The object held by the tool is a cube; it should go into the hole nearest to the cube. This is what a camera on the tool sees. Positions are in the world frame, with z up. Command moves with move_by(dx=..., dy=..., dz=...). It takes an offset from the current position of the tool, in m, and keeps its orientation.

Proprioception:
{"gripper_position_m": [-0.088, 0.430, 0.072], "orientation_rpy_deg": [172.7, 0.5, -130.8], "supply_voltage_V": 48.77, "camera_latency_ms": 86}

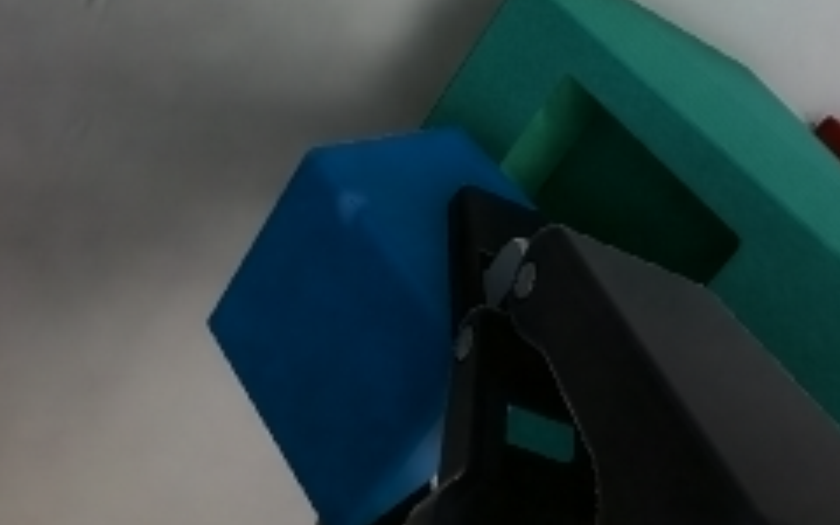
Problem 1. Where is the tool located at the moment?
[-0.088, 0.430, 0.072]
